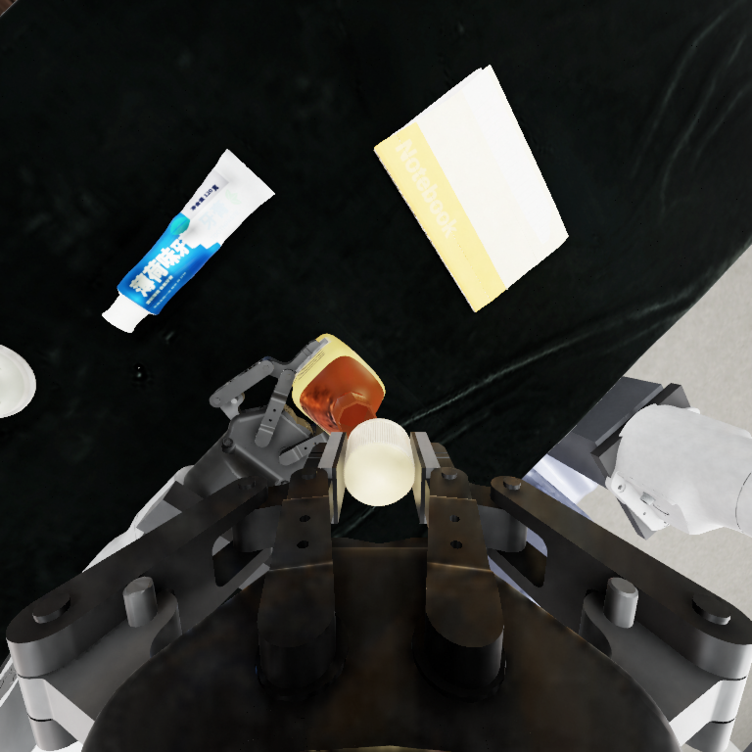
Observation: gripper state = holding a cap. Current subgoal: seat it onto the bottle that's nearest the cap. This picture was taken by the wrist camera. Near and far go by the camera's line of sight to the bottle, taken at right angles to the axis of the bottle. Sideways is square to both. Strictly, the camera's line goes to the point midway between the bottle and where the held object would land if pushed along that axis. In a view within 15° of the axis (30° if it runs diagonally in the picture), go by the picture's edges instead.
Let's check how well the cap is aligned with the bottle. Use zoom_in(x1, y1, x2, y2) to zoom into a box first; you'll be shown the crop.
zoom_in(300, 390, 430, 520)
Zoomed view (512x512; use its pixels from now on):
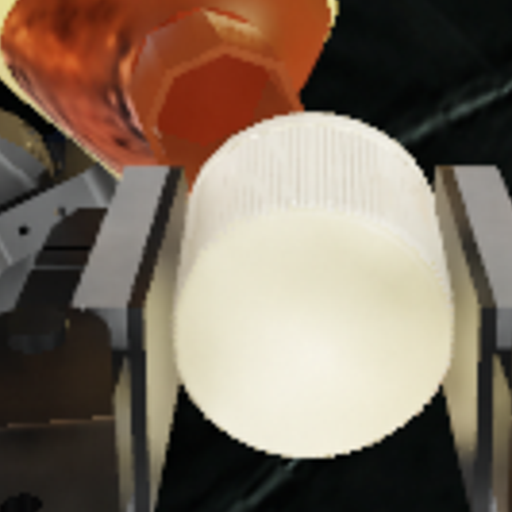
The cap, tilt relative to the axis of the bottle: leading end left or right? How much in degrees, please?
right, 14 degrees
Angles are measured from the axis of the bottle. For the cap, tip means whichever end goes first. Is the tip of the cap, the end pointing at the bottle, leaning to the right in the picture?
Yes
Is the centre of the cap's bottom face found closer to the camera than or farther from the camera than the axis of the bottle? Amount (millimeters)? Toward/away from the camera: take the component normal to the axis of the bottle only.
farther, 2.7 mm
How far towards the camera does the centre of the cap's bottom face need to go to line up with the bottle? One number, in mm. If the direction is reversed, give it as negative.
+2.7
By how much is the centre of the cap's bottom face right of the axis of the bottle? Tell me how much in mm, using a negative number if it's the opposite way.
+3.0
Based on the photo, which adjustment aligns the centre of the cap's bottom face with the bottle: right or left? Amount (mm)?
left, 3.0 mm
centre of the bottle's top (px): x=226, y=124
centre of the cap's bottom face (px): x=313, y=228
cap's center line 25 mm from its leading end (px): x=314, y=338
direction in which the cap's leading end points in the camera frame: [0.01, -0.25, 0.97]
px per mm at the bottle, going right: 6.8
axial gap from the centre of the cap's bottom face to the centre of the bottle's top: 37.3 mm
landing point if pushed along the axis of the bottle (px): x=252, y=129
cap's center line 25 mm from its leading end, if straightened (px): x=372, y=324
